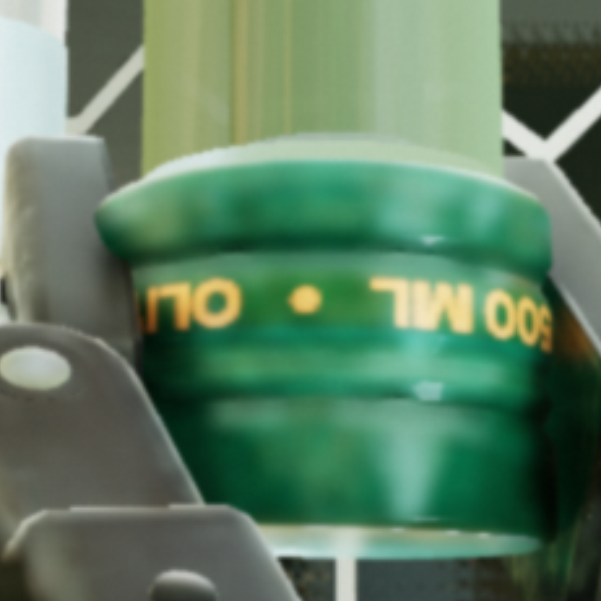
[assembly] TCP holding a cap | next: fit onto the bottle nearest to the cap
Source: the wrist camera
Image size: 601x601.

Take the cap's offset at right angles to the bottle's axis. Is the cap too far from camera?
No

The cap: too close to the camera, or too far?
Too close

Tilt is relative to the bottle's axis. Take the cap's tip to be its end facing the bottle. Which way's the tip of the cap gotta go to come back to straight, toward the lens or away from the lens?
Away
